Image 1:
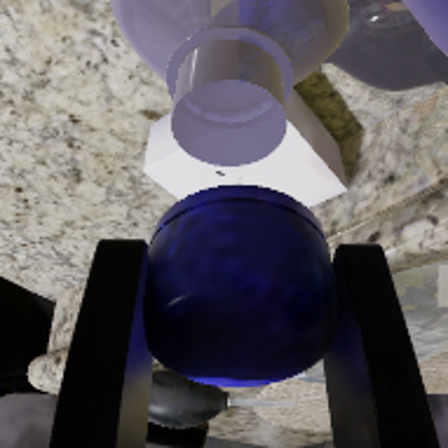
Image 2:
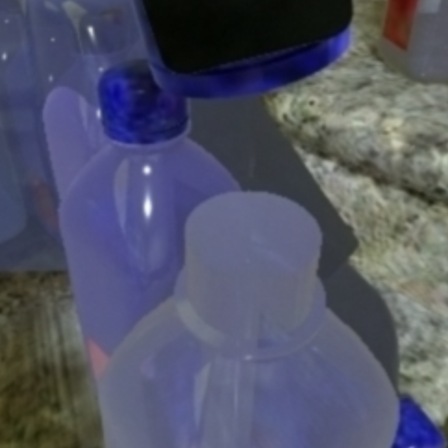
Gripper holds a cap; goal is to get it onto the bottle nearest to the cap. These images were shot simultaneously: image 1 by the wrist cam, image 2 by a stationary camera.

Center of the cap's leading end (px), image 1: (238, 254)
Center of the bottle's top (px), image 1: (229, 127)
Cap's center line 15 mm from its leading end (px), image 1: (239, 324)
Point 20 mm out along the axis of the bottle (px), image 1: (229, 196)
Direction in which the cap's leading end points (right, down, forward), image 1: [-0.03, -0.59, 0.81]
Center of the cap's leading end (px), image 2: (248, 52)
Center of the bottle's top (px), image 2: (251, 229)
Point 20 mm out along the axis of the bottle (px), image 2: (257, 137)
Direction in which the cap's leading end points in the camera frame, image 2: [0.26, 0.81, 0.52]
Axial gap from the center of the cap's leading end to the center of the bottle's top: 34.5 mm
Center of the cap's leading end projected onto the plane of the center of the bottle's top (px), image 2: (240, 224)
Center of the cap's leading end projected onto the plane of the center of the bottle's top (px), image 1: (236, 120)

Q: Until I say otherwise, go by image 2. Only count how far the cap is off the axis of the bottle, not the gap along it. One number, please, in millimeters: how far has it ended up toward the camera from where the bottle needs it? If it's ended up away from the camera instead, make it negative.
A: -1.3 mm

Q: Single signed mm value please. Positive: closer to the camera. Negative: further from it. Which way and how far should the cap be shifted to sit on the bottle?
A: 1.3

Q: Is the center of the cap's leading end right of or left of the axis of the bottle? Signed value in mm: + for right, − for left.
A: -2.1

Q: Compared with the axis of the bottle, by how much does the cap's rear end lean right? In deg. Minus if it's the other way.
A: -12

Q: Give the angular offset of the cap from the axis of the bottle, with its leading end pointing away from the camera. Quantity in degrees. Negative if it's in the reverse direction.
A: 3

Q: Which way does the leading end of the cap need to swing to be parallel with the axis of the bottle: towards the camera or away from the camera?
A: Towards

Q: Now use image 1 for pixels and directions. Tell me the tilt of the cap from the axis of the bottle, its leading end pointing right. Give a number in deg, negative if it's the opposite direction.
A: 1

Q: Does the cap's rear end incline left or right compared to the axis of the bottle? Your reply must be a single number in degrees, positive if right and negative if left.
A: -1
